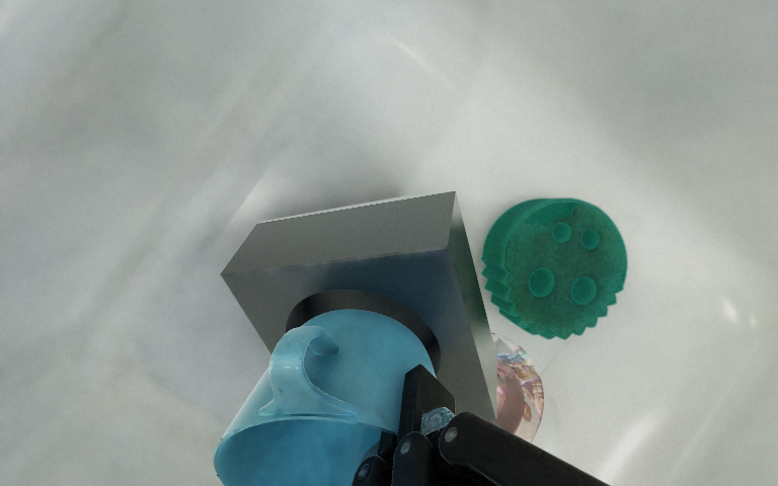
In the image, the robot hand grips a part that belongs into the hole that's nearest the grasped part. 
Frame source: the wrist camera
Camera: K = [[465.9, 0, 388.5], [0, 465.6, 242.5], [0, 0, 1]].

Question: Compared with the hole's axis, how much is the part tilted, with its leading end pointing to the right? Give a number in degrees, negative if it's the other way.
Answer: -5.1
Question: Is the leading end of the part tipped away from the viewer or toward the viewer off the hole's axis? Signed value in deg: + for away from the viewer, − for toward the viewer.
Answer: -0.5
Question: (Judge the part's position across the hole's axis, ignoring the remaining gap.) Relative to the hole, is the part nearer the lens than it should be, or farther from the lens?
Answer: Nearer
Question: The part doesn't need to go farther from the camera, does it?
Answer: Yes, it does.
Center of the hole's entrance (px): [362, 348]
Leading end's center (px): [361, 352]
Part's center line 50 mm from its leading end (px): [343, 449]
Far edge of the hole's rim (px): [348, 392]
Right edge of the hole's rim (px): [438, 371]
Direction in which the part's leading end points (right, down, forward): [0.10, -0.62, 0.78]
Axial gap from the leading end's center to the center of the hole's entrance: 6 mm
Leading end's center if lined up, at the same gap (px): [359, 358]
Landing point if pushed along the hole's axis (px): [364, 342]
